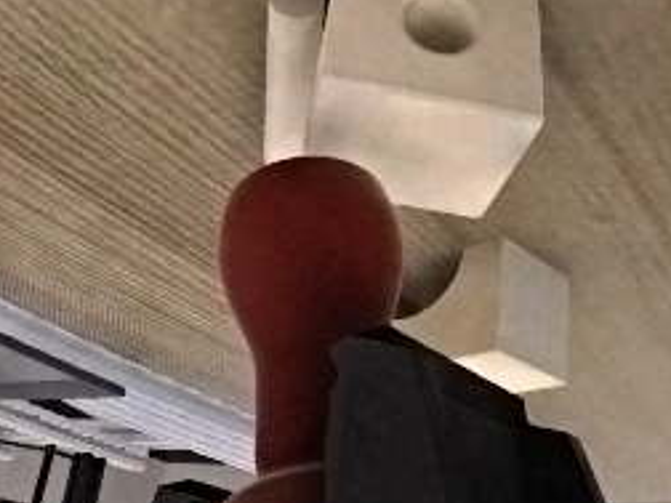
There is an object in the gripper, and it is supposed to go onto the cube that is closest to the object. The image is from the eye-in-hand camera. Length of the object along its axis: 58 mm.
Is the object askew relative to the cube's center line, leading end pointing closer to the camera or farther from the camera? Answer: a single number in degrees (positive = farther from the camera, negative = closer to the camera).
12
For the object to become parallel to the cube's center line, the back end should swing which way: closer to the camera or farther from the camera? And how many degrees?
12° farther
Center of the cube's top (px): (410, 161)
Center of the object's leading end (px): (306, 209)
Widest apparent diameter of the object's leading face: 166 px
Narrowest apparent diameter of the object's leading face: 106 px
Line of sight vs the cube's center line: 58°
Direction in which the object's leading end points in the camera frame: [-0.05, -0.78, 0.63]
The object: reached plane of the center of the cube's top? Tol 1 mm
No
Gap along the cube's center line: 10 mm
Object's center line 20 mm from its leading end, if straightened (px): (283, 346)
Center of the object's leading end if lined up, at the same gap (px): (404, 223)
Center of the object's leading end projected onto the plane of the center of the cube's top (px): (316, 148)
